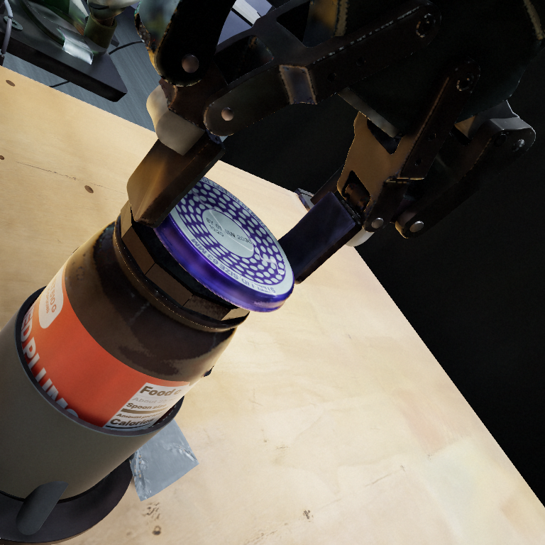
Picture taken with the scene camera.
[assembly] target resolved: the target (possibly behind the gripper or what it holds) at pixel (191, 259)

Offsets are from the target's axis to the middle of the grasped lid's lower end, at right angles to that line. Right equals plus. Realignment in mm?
-4 mm
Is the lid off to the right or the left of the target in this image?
The right
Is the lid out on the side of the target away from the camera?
Yes
